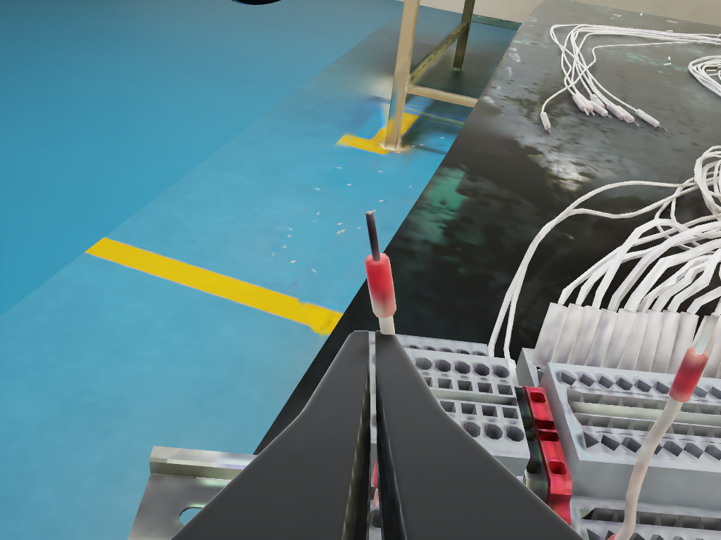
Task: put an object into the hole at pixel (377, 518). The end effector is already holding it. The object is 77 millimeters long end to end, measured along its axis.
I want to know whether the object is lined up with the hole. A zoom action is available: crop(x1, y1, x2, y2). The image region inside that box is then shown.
crop(290, 370, 460, 540)
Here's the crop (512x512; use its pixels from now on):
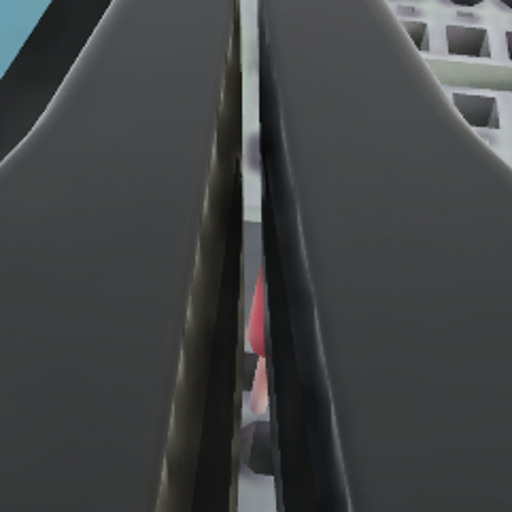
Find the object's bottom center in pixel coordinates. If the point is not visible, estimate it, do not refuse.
x=259, y=407
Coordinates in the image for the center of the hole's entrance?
x=264, y=447
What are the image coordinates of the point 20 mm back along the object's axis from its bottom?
x=251, y=238
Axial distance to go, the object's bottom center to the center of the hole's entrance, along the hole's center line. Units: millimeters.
1 mm
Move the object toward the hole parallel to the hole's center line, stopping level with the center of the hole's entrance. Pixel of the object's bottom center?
x=256, y=419
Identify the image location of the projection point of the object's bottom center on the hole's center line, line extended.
x=266, y=435
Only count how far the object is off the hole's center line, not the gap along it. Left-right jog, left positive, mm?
-1 mm
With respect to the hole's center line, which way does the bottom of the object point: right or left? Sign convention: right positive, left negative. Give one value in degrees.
7.5
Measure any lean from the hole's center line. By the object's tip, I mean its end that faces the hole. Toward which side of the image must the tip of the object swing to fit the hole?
Left
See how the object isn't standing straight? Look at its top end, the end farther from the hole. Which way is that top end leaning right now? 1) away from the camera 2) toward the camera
2
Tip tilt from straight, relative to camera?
5.7° away from the camera.
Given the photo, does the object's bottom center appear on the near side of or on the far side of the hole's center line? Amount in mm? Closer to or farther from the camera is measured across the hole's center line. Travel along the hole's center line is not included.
far side, 2 mm
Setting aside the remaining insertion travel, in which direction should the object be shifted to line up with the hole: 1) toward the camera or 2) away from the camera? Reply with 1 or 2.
1
